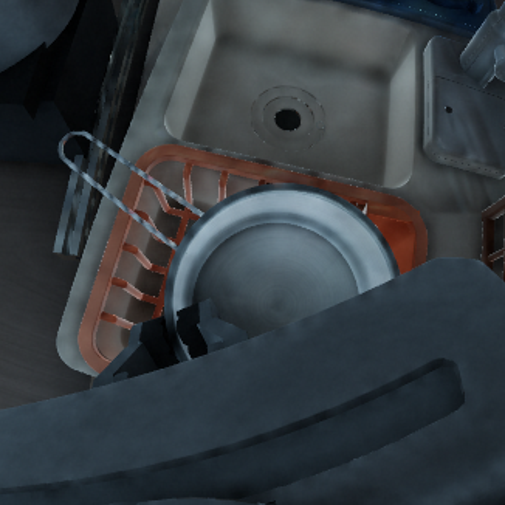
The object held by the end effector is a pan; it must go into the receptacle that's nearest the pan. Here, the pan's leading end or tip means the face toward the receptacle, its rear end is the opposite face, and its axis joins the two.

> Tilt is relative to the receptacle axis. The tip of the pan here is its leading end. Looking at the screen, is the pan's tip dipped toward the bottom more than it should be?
No
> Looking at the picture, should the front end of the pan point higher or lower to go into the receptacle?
lower
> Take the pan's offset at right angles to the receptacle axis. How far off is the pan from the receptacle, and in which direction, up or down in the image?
10.7 mm down
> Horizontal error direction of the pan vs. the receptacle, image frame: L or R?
R
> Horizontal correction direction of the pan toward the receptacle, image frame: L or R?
L
